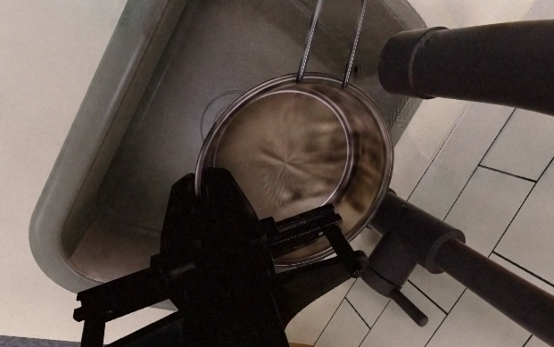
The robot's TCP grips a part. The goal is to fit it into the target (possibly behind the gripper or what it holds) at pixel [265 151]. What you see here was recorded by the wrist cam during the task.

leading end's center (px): x=285, y=162
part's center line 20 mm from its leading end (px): x=297, y=176
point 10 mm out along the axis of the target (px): x=271, y=155
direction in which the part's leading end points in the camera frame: [-0.31, -0.39, 0.87]
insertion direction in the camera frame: [-0.37, -0.34, 0.86]
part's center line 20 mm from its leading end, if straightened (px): x=300, y=174
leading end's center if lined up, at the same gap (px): x=275, y=159
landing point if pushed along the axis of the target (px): x=274, y=154
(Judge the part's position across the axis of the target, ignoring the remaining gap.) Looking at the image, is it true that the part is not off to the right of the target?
No
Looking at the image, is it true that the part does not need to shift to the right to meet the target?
Yes
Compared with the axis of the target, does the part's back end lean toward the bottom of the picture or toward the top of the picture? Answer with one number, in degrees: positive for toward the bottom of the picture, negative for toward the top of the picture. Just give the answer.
+2
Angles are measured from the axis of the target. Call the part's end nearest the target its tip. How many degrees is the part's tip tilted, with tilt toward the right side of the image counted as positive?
4°
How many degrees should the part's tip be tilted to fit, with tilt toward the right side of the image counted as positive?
-4°
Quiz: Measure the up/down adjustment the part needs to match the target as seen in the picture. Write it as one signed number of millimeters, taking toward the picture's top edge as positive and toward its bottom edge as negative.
+2 mm
